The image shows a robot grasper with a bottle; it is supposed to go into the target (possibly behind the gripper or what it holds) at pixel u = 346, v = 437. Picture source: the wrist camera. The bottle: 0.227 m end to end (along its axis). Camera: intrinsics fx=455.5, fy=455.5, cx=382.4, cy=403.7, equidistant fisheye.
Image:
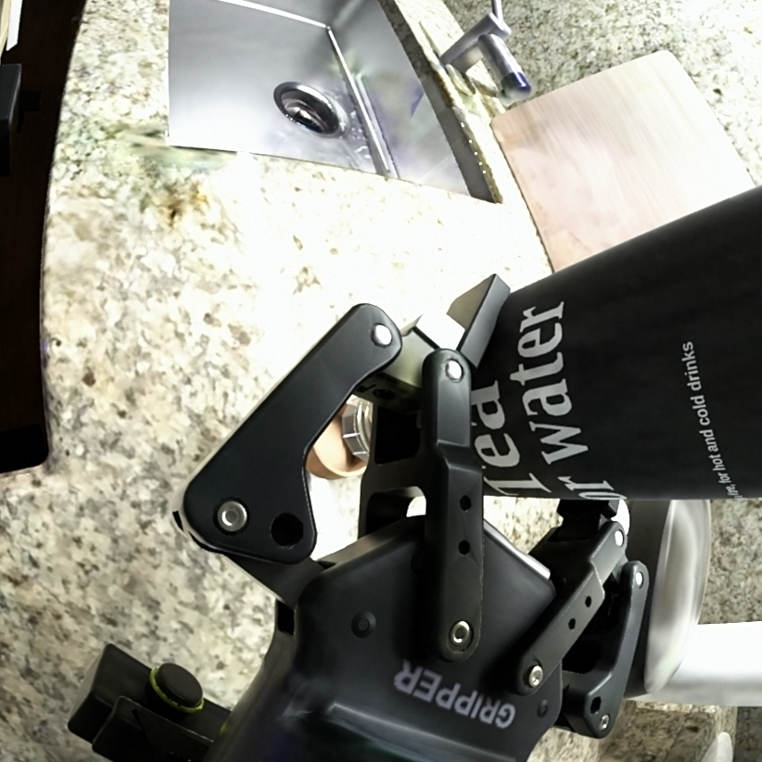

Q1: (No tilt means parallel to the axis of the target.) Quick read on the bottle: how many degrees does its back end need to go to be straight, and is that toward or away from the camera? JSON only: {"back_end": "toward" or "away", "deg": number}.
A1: {"back_end": "away", "deg": 10}

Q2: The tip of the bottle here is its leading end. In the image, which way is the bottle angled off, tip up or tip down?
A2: Tip up

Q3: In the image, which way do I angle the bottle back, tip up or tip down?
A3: Tip down
